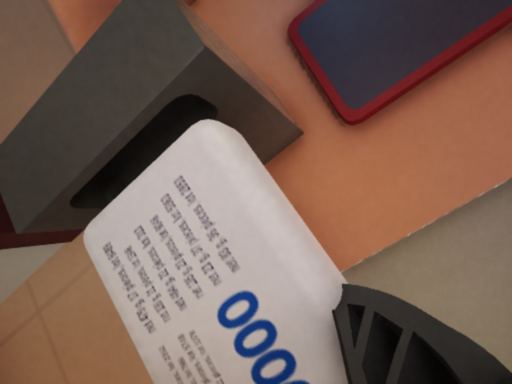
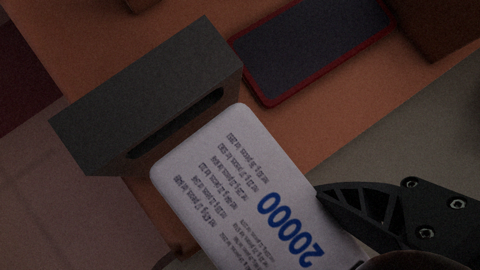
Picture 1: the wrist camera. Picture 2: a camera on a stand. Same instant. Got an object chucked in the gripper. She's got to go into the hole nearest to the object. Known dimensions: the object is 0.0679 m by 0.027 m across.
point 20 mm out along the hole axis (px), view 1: (167, 200)
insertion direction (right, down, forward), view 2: [-0.61, -0.79, 0.09]
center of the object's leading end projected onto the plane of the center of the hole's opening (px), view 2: (181, 117)
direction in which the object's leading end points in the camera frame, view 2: [-0.62, -0.78, 0.06]
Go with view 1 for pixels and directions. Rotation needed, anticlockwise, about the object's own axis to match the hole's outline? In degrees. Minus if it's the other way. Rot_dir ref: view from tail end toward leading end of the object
0
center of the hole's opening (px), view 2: (177, 123)
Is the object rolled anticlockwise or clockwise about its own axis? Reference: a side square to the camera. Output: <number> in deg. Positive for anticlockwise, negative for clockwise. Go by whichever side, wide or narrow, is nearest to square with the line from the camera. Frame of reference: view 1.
31
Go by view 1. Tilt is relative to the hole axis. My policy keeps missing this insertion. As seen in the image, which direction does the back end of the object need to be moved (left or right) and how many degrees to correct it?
Left, 2 degrees
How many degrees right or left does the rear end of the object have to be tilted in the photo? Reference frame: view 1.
2° left.
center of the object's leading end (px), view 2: (194, 134)
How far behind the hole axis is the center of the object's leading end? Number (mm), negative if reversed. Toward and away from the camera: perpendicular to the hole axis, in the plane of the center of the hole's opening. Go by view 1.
-7.9
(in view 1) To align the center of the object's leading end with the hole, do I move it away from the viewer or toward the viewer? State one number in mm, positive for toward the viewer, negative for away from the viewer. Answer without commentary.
-7.9
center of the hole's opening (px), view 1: (144, 158)
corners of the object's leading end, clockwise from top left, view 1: (80, 226), (198, 113), (227, 127), (122, 222)
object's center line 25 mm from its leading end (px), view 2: (221, 168)
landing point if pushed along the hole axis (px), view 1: (139, 149)
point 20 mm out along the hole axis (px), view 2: (197, 150)
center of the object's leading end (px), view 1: (154, 176)
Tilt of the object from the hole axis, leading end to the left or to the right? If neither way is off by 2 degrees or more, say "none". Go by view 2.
none
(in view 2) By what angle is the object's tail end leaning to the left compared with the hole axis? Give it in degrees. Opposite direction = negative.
-1
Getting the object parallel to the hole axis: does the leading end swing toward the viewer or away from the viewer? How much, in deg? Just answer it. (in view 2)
1 degree away
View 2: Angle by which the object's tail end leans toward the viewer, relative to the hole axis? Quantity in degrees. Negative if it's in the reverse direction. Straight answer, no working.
-1
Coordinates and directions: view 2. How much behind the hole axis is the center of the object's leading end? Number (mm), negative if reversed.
-6.7
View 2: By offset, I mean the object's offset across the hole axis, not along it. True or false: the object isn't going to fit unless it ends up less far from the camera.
False
